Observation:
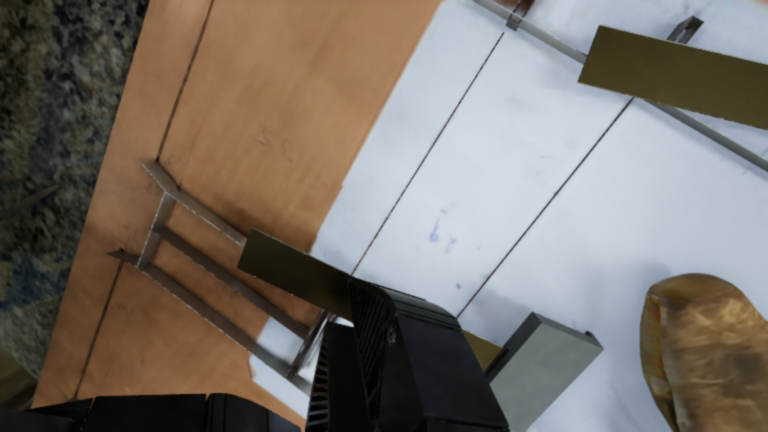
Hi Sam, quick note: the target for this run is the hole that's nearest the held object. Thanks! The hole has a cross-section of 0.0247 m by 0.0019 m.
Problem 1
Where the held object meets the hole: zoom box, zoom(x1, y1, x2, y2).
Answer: zoom(440, 290, 540, 390)
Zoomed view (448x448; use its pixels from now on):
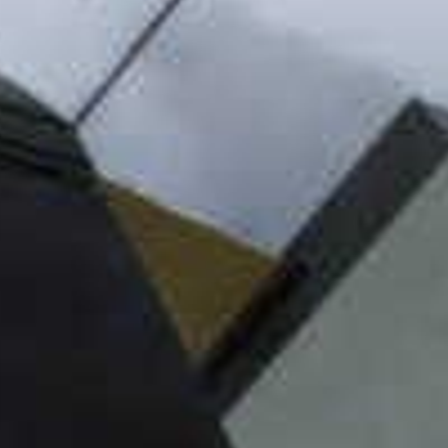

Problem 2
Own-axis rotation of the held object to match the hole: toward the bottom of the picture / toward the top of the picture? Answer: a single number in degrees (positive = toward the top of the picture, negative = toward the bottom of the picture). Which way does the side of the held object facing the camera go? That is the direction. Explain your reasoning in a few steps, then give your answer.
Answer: Across its leading end, its midline runs from (165, 403) to (282, 255)
Matched to the hole, that would run from (165, 405) to (281, 253)
So it's rolled about 1° toward the bottom of the picture
Answer: 1

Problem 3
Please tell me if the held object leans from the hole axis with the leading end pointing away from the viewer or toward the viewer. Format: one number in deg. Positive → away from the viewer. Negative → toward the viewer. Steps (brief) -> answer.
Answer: Leading end at (222, 331)
10 mm back along its center line: (143, 294)
If it were straight, that would be at (152, 307)
The difference has a component of 13.5 px away from the viewer
At about 6.26 px/mm, that's 13.5 / 6.26 = 2.2 mm
Its tail end leans asin(2.2 / 10) = 13° that way, so its leading end points toward the viewer
Answer: -13

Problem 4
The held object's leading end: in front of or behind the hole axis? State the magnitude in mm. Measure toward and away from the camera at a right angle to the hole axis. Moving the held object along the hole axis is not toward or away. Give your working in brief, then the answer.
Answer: Leading end at (222, 331), hole at (240, 341)
Gap along the axis ≈ 2.6 mm
Pushed straight in, it lands at (240, 337)
Its miss has a component of 0.8 px away from the viewer
Scale that way ≈ 6.73 px/mm
Offset = 0.8 / 6.73 = 0.1 mm
Answer: 0.1 mm behind
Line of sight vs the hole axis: 47 degrees
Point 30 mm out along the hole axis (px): (24, 267)
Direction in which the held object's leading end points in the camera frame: [0.89, 0.44, 0.06]
